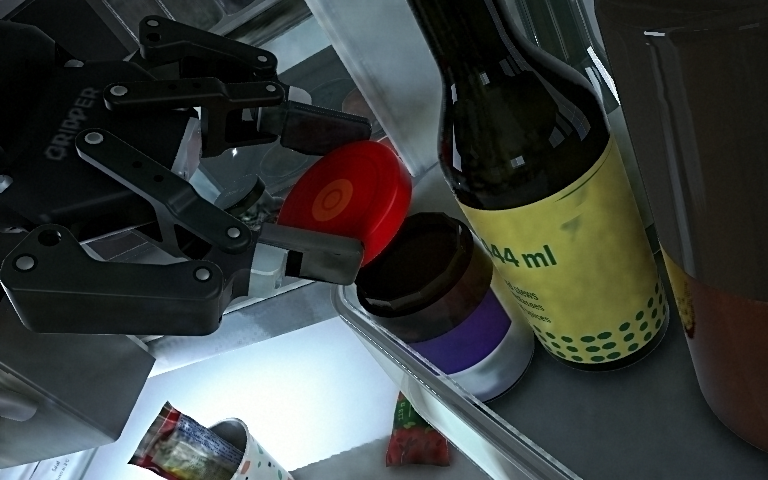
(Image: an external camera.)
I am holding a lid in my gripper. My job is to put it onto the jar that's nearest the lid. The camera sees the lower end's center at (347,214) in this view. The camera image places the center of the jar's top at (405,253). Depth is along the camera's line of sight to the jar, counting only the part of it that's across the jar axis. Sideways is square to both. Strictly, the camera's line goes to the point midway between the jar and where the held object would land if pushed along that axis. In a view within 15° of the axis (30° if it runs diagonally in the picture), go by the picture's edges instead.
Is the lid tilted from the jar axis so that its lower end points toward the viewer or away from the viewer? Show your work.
If it were straight, the lid would be seen about 61° from end-on
It's seen about 53° from end-on
Its back end leans 61 - 53 = 8° toward the viewer, so its lower end points away from the viewer
Final answer: away

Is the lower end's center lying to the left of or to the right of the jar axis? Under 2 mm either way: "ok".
left

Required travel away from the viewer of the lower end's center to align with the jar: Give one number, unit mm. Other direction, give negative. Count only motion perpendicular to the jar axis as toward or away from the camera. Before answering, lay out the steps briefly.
Lower end at (347,214), jar at (405,253)
Gap along the axis ≈ 38.9 mm
Pushed straight on, it lands at (390,273)
Its miss has a component of 8.1 px toward the viewer
Scale that way ≈ 1.26 px/mm
Offset = 8.1 / 1.26 = 6.4 mm
Final answer: +6.4

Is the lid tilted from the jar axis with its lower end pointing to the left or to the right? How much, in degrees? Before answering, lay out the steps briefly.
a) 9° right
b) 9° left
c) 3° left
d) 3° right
Lower end at (347,214)
10 mm back along its center line: (333,201)
If it were straight, that would be at (335,197)
The difference has a component of 3.7 px to the left
At about 2.42 px/mm, that's 3.7 / 2.42 = 1.5 mm
Its back end leans asin(1.5 / 10) = 9° that way, so its lower end points to the right
Final answer: a
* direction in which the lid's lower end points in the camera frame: [0.54, 0.51, 0.67]
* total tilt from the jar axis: 13°
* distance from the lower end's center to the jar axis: 12.8 mm
